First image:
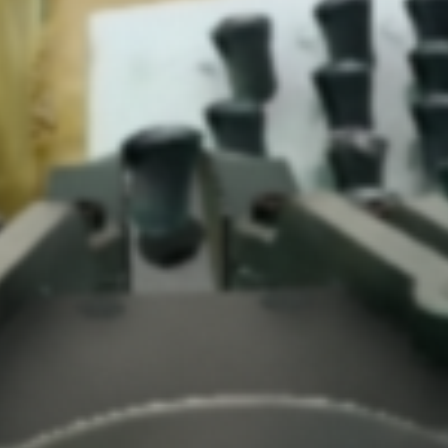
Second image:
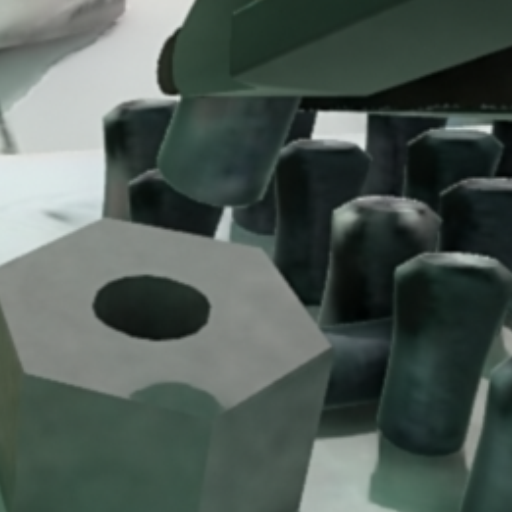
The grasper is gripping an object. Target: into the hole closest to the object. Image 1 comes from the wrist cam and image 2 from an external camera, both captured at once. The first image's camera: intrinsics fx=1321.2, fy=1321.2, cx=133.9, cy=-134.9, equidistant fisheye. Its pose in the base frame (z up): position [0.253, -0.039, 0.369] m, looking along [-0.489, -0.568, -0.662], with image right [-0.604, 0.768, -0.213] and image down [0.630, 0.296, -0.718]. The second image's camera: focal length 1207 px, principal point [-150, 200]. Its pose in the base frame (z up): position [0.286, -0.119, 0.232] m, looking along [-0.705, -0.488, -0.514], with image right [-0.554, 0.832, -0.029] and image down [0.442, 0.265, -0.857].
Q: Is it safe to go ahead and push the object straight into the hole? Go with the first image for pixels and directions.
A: No. Swing the object's rear end 12° to the left and 4° further from the camera, pivoting on its lower end. Shift the object 6.9 mm further from the camera. Then slide it straight in.
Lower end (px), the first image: [159, 212]
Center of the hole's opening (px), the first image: [170, 239]
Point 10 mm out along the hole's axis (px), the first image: [160, 213]
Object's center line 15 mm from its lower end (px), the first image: [161, 166]
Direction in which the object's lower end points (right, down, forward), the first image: [0.00, 0.74, 0.68]
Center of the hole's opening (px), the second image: [151, 306]
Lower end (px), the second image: [207, 182]
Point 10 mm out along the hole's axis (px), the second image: [160, 234]
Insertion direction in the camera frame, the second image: [0.03, 0.86, 0.51]
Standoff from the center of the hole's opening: 20.6 mm
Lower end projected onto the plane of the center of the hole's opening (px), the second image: [184, 339]
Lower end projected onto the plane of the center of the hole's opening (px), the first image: [180, 267]
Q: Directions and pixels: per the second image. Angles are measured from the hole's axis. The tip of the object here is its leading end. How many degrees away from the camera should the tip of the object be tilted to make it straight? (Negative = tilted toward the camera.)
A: 5°
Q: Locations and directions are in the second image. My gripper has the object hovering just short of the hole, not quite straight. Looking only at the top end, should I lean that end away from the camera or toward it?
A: Toward the camera.
